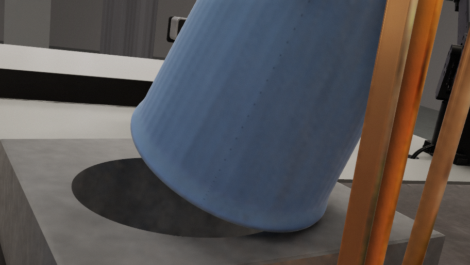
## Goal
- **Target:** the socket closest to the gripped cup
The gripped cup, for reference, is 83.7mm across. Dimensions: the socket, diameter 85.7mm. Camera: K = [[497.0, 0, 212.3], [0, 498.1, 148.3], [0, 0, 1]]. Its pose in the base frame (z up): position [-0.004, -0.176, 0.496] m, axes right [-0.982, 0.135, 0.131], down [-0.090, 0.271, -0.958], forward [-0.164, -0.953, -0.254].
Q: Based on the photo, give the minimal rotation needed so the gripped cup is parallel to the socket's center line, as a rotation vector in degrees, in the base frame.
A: [18, 14, 0]
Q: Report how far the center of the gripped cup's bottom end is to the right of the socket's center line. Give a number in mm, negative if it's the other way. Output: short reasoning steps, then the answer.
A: Bottom at [231, 155], socket at [182, 189]
Gap along the axis ≈ 16.3 mm
Pushed straight in, it lands at [226, 193]
Its miss has a component of 43.4 px to the right
Scale that way ≈ 2.49 px/mm
Offset = 43.4 / 2.49 = 17.4 mm
=> 17.4
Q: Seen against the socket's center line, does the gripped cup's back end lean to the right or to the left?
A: Right
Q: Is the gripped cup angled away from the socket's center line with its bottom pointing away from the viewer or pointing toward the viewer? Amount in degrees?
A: Away, 16°
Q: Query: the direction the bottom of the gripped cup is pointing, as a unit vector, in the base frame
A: [0.23, -0.31, -0.92]
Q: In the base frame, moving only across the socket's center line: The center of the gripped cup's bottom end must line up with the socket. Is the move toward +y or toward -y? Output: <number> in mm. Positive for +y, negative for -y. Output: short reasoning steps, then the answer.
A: Move to the right ≈ -17.4 mm, along [-0.99, 0.16, 0.00]
Move away from the viewer ≈ -2.2 mm, along [-0.16, -0.99, 0.00]
y: -17.4 × 0.16 + -2.2 × -0.99 = -0.6 mm
=> -0.6
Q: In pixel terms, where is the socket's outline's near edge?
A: [170, 235]
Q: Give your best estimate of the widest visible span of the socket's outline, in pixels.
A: 219 px
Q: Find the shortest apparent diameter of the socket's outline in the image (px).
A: 76 px
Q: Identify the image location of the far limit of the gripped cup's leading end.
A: [241, 111]
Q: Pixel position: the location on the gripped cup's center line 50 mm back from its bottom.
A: [290, 43]
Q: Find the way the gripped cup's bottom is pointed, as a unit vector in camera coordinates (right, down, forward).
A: [-0.39, 0.78, 0.49]
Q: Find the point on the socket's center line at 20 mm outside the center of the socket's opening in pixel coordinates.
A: [188, 141]
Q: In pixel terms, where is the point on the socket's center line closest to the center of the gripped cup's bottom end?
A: [187, 150]
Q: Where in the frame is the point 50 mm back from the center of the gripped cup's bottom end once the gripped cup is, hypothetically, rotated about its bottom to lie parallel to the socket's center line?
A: [250, 26]
